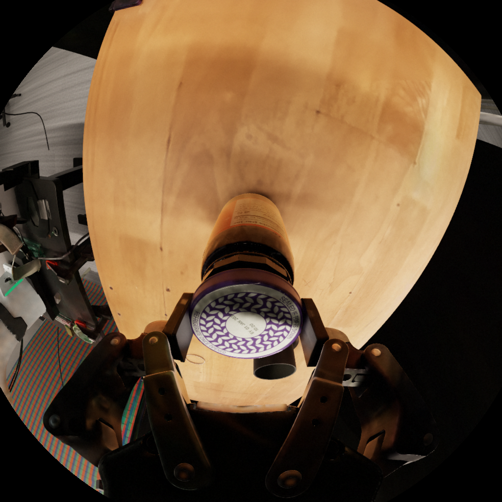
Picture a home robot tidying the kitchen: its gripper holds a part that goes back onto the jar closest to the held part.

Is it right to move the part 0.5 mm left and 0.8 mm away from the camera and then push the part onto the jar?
No. That move goes the wrong way. Tilt the part's tail end 5.7° away from the camera, pivoting on its leading end. Move the part 0.5 mm left and 0.8 mm toward the camera. Then guide it straight on.
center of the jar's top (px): (246, 299)
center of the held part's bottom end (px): (246, 315)
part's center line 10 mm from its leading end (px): (245, 327)
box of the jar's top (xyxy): [200, 261, 292, 326]
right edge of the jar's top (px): (292, 300)
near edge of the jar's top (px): (248, 260)
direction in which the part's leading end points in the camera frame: [0.01, -0.43, 0.90]
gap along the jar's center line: 13.2 mm
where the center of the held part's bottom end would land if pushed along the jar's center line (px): (247, 300)
